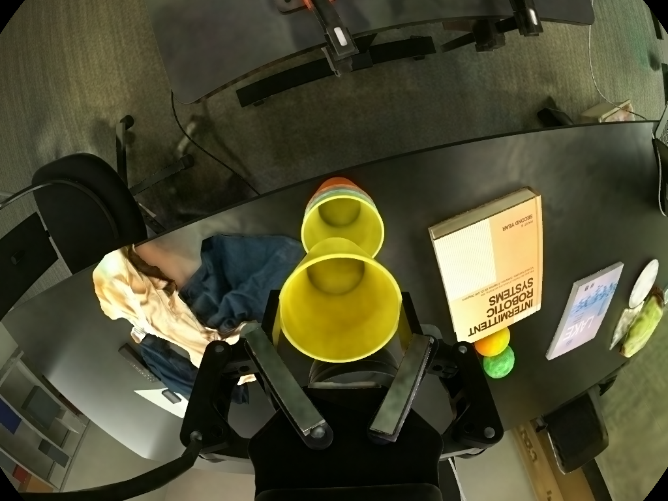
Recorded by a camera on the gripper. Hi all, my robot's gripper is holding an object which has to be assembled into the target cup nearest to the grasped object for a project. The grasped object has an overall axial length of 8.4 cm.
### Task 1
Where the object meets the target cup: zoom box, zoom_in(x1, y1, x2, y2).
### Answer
zoom_in(190, 160, 450, 420)
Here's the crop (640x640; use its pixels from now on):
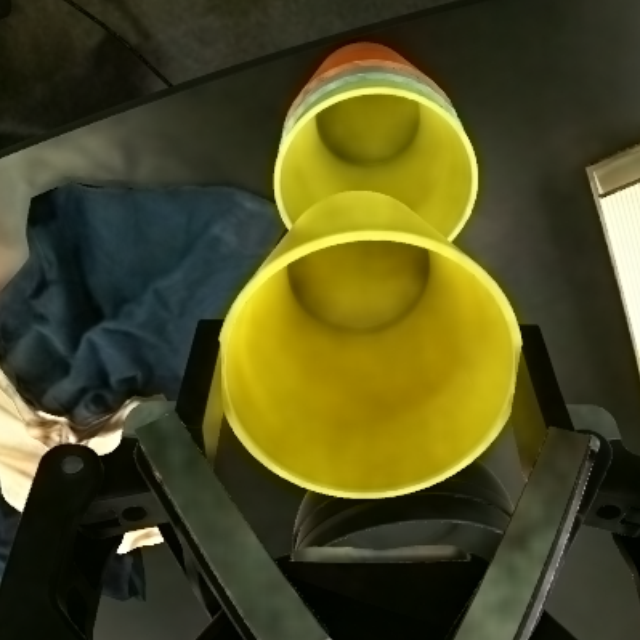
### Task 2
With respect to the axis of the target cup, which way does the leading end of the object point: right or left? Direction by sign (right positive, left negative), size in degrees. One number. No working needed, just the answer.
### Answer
-1.4
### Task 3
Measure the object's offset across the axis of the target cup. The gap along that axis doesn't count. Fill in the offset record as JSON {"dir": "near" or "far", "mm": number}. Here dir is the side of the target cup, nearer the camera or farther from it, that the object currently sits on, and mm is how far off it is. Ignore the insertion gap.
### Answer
{"dir": "far", "mm": 19}
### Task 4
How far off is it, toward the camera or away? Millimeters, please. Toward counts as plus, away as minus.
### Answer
-19 mm
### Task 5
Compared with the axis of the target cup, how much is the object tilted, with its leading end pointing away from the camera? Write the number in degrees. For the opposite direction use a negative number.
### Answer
11.7
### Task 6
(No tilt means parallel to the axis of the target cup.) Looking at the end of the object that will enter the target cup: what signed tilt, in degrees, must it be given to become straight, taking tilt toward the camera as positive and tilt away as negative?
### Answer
11.7°
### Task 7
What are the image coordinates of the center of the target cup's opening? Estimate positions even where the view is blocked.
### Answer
[376, 186]
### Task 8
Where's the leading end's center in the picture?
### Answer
[358, 263]
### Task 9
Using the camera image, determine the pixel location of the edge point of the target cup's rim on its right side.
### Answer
[472, 178]
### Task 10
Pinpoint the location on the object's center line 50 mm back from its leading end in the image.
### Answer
[364, 322]
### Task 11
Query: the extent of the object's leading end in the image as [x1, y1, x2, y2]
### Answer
[282, 189, 433, 331]
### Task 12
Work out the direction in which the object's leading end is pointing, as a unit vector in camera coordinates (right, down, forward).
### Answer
[-0.03, -0.29, 0.96]
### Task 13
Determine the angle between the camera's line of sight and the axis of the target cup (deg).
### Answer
25.7 deg
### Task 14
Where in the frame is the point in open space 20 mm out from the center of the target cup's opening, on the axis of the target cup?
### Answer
[379, 210]
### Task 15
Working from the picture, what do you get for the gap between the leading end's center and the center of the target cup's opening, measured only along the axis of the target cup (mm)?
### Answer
23 mm
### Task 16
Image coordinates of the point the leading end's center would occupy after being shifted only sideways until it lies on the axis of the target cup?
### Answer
[380, 214]
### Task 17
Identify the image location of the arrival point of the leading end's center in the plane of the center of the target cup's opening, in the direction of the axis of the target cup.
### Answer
[356, 232]
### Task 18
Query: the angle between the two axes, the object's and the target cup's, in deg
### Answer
11.7 deg
